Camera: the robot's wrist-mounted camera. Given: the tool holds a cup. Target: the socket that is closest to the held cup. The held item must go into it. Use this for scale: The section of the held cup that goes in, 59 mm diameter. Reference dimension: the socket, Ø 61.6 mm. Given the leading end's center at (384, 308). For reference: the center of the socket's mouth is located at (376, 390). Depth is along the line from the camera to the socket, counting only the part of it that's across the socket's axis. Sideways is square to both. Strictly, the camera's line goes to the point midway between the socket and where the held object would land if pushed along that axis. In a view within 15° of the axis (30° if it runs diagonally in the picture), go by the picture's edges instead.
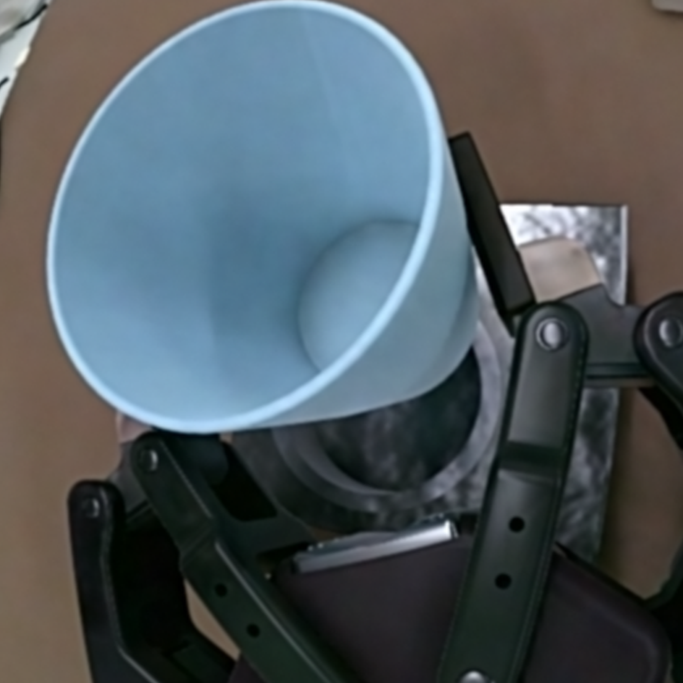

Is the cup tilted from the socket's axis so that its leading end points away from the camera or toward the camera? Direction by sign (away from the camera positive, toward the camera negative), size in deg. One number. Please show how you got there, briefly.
Leading end at (384, 308)
50 mm back along its center line: (305, 256)
If it were straight, that would be at (305, 243)
The difference has a component of 6.1 px toward the camera
At about 4.08 px/mm, that's 6.1 / 4.08 = 1.5 mm
Its rear end leans asin(1.5 / 50) = 2° that way, so its leading end points away from the camera
Answer: +2
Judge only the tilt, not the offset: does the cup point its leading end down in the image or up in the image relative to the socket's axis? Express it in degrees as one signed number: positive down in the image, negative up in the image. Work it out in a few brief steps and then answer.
Leading end at (384, 308)
50 mm back along its center line: (305, 256)
If it were straight, that would be at (305, 243)
The difference has a component of 11.6 px down in the image
At about 4.88 px/mm, that's 11.6 / 4.88 = 2.4 mm
Its rear end leans asin(2.4 / 50) = 3° that way, so its leading end points up in the image
Answer: -3
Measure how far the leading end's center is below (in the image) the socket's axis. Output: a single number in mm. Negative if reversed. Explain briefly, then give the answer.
Leading end at (384, 308), socket at (376, 390)
Gap along the axis ≈ 11.1 mm
Pushed straight in, it lands at (396, 318)
Its miss has a component of 72.9 px up in the image
Scale that way ≈ 3.41 px/mm
Offset = 72.9 / 3.41 = 21.4 mm
Answer: -21.4
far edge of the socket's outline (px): (298, 340)
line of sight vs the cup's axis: 23°
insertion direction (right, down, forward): [0.34, 0.40, 0.85]
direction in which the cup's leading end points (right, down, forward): [0.34, 0.35, 0.87]
